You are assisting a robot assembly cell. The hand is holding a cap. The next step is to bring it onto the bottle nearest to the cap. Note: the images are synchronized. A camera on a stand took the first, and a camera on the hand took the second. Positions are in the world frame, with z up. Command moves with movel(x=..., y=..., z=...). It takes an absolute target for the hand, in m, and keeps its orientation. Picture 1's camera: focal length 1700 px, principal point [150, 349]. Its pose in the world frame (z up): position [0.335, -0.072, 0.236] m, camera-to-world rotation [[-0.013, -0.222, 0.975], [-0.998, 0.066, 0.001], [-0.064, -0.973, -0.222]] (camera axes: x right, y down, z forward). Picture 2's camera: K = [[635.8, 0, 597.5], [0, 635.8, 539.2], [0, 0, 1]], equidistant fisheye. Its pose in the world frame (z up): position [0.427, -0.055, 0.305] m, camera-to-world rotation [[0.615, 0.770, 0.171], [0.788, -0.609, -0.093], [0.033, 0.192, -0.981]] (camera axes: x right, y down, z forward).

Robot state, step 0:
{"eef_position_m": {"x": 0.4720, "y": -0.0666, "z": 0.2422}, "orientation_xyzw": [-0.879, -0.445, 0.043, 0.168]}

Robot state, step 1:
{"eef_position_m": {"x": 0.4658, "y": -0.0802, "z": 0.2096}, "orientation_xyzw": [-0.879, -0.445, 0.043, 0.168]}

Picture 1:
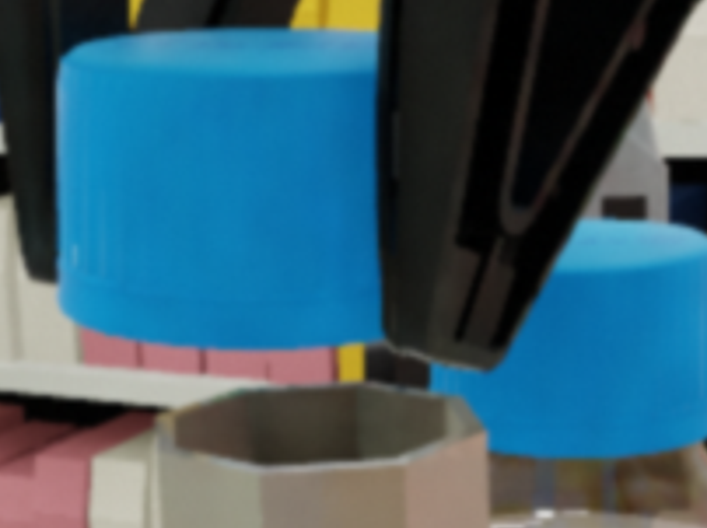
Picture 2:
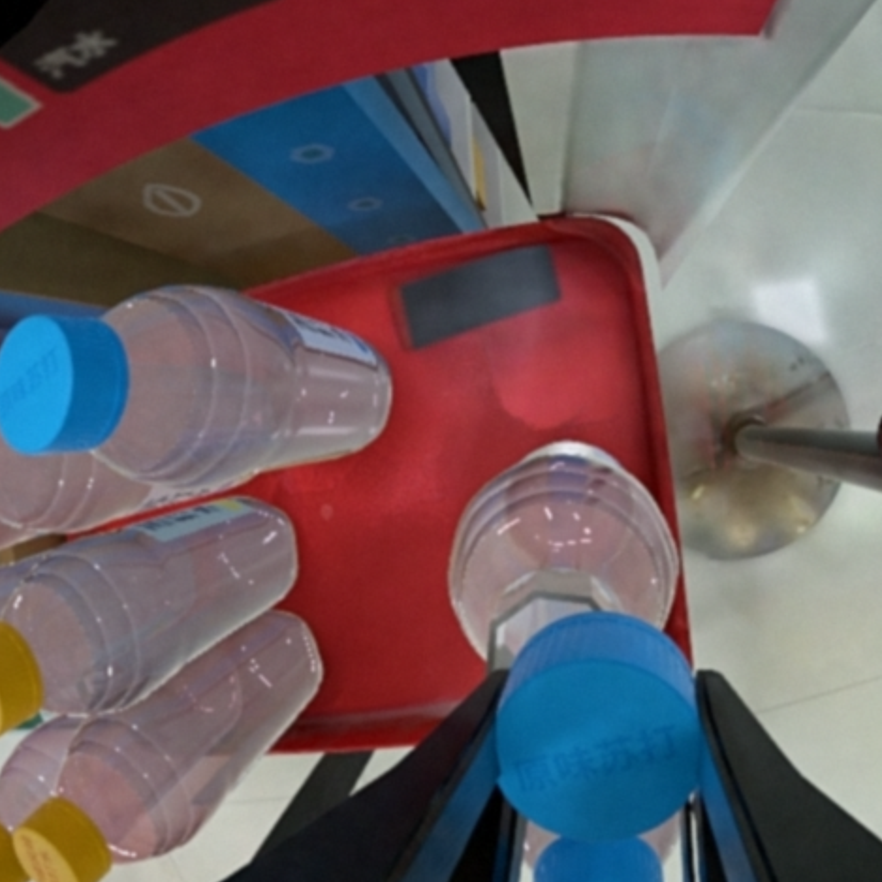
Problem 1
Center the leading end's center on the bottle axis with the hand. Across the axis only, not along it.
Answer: movel(x=0.4577, y=-0.0835, z=0.2096)
